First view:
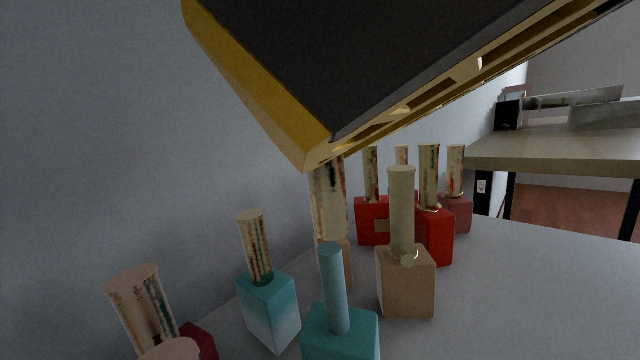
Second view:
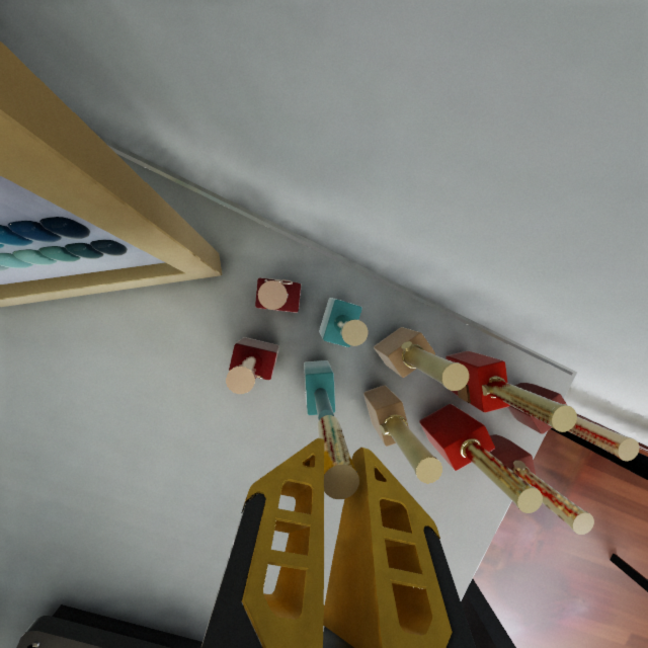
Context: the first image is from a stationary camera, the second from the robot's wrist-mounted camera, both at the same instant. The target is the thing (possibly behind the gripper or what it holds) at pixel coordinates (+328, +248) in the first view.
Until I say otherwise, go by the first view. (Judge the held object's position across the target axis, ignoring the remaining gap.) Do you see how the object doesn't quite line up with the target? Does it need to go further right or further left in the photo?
It needs to go further left.
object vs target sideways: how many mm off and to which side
2 mm, right
